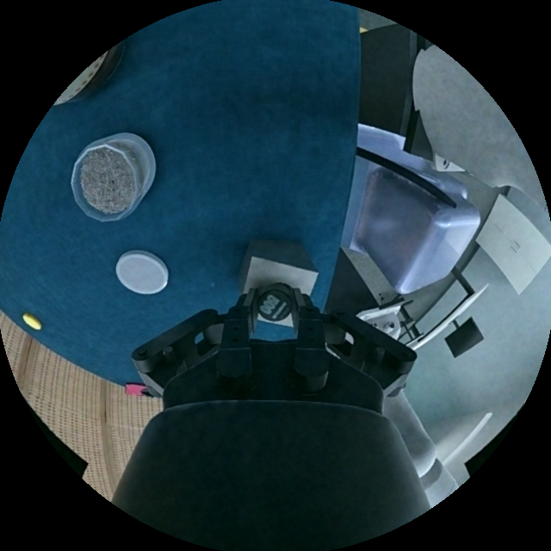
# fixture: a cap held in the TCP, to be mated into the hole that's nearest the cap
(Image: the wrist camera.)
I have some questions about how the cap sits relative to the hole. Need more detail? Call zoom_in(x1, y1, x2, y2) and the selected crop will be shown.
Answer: zoom_in(220, 250, 320, 350)
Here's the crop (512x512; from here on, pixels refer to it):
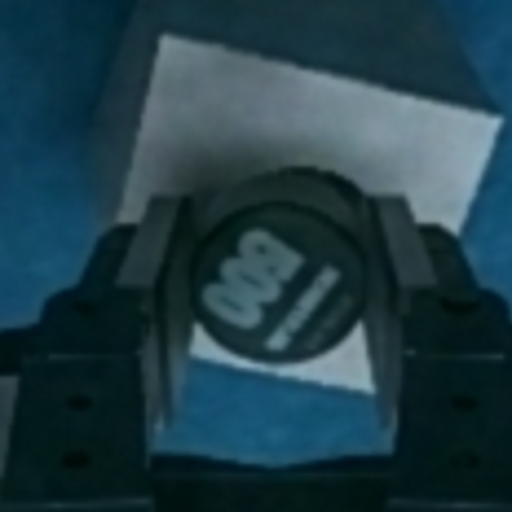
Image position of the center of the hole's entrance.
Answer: (298, 244)
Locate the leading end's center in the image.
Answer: (279, 250)
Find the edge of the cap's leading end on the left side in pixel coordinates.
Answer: (195, 255)
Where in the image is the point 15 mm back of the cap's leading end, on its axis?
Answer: (278, 288)
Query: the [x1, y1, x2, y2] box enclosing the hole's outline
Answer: [213, 167, 384, 315]
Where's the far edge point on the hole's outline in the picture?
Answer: (303, 315)
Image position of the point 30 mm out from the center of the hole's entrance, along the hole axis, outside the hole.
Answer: (307, 344)
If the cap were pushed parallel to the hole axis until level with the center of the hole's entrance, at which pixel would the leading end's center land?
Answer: (278, 243)
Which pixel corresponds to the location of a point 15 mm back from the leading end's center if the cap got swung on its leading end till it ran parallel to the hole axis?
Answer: (281, 298)
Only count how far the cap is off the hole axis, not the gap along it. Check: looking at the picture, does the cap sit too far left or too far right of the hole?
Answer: Too far left
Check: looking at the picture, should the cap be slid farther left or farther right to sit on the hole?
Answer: Farther right
